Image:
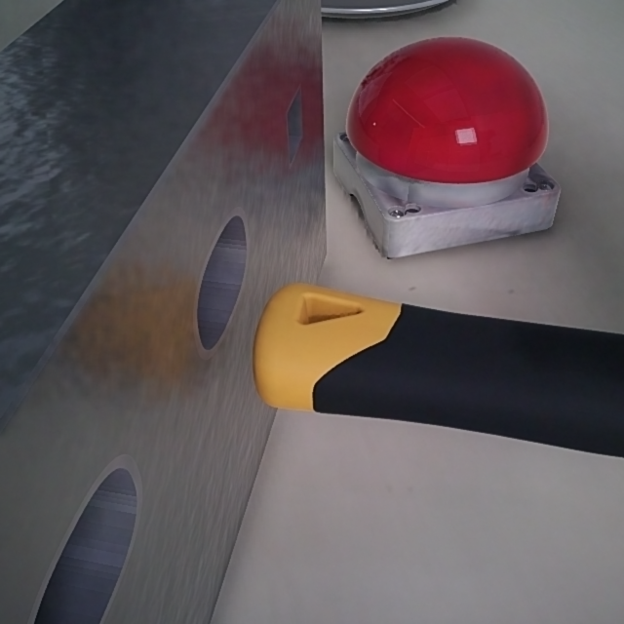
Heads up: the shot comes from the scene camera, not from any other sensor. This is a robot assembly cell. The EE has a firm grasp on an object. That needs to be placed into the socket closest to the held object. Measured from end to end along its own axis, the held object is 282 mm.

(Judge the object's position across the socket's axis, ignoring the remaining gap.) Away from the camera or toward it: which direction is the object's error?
Away from the camera.

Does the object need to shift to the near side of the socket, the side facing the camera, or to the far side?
near

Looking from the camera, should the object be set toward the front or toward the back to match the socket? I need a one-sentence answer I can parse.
It should be set toward the front.

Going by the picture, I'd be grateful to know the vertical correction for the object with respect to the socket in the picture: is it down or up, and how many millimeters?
Up, 13.5 mm

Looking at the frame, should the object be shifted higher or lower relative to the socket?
Higher
